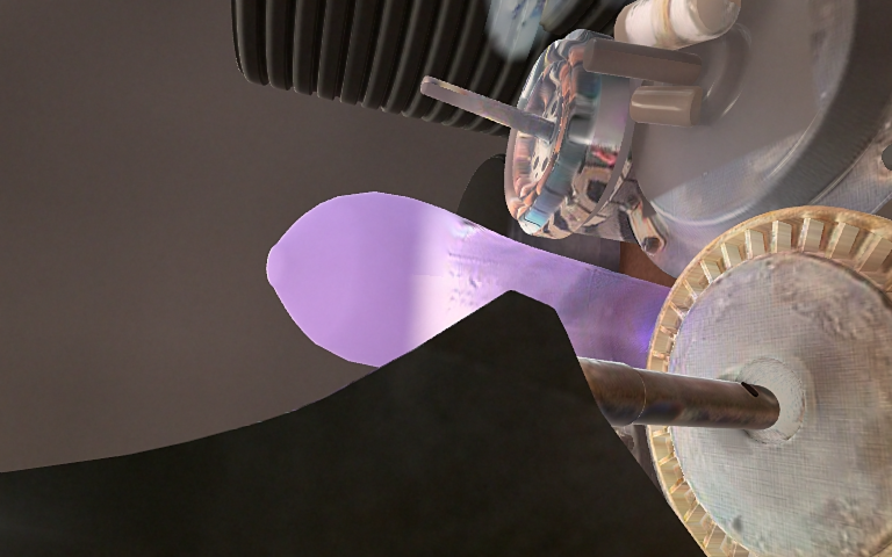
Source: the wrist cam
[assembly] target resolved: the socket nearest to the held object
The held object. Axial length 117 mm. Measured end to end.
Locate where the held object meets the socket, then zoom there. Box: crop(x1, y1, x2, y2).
crop(590, 250, 890, 550)
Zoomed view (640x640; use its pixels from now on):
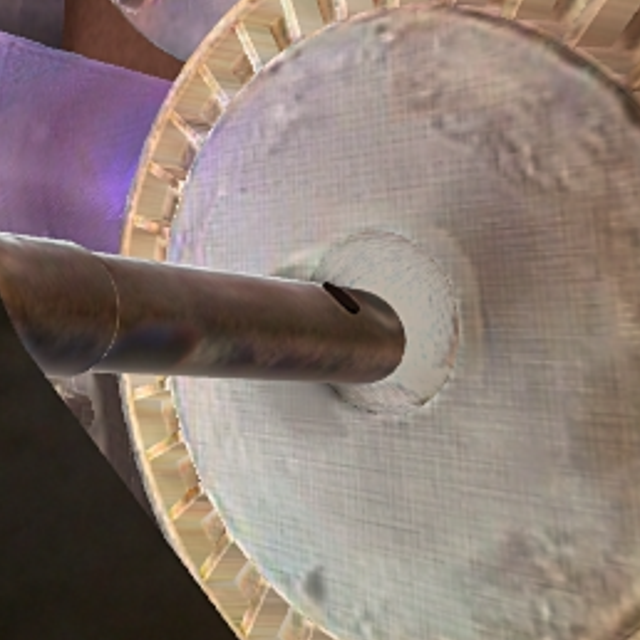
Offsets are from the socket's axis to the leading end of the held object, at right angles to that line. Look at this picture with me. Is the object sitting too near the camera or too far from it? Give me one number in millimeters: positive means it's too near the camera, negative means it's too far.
+1.7 mm
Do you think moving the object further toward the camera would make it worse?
Yes
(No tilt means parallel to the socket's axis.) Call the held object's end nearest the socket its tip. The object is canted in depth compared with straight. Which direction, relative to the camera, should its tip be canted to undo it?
Toward the camera
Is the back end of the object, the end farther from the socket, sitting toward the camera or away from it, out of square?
Toward the camera
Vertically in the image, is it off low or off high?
Low
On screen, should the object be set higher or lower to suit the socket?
higher
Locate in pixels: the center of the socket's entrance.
[375, 321]
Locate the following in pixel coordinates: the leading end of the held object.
[356, 335]
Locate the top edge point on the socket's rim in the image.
[374, 230]
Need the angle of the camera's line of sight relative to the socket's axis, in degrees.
43 deg
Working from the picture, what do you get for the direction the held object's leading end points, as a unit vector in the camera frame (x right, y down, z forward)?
[0.82, 0.18, 0.55]
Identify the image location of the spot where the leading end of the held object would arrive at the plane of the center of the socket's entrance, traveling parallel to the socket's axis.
[385, 338]
